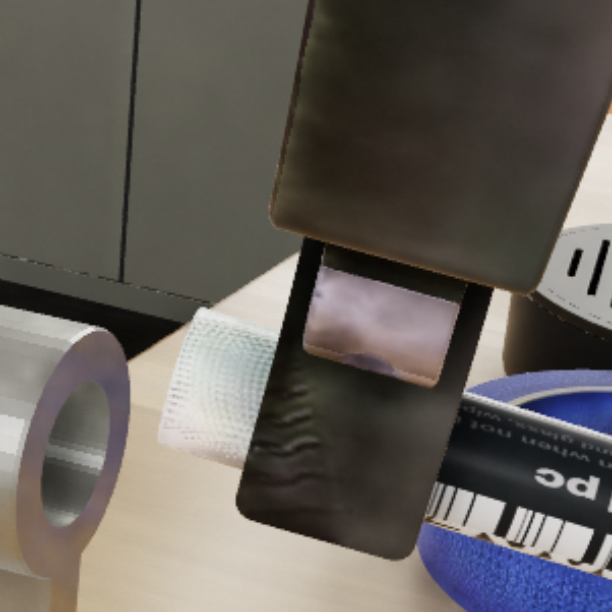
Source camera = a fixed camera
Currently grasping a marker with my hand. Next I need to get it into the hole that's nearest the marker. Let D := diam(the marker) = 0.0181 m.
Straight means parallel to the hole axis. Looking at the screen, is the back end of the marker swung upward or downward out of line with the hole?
downward
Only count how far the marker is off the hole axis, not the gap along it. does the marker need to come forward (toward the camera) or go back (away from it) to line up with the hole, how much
back, 9 mm
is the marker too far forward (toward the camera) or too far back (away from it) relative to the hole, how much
too far forward, 9 mm
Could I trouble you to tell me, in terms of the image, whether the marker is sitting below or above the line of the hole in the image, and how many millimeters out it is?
Above, 13 mm
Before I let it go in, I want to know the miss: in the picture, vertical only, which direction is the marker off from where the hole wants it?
Up
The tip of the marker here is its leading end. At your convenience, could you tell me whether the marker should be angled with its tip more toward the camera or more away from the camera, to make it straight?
Away
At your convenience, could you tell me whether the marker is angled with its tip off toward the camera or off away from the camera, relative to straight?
Toward
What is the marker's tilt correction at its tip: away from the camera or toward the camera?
The tip needs 15° away from the camera.
